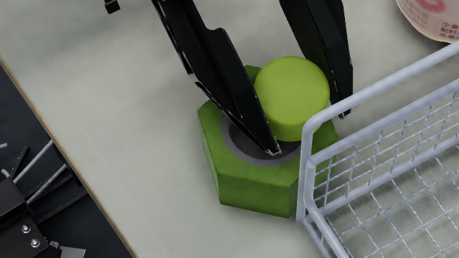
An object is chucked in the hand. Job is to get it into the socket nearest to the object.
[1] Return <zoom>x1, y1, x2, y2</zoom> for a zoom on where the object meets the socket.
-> <zoom>180, 30, 390, 240</zoom>
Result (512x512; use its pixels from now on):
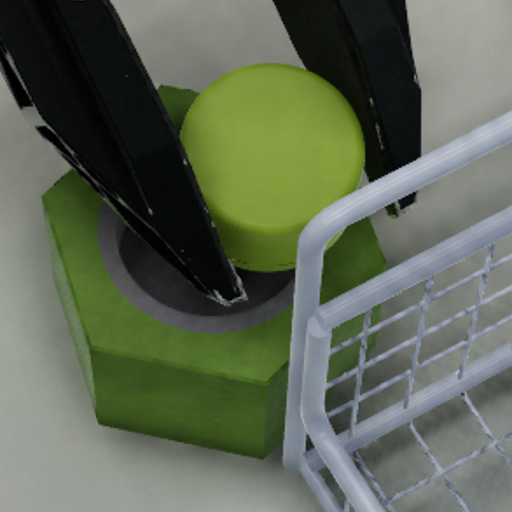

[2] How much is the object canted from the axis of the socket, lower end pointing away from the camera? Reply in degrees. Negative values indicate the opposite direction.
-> +7

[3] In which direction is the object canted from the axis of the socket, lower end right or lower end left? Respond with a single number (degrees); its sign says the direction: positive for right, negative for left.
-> -3

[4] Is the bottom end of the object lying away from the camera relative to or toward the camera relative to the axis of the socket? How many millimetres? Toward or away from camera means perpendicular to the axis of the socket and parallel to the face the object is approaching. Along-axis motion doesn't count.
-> away, 5.2 mm

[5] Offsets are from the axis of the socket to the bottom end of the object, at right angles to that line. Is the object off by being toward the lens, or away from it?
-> Away from the lens, 5.2 mm.
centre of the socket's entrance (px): [212, 228]
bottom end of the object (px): [264, 186]
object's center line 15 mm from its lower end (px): [271, 152]
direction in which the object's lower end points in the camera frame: [-0.01, 0.33, 0.94]
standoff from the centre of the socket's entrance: 5.0 mm
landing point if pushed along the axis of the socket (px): [264, 201]
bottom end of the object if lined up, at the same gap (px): [212, 214]
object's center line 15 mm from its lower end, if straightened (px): [266, 141]
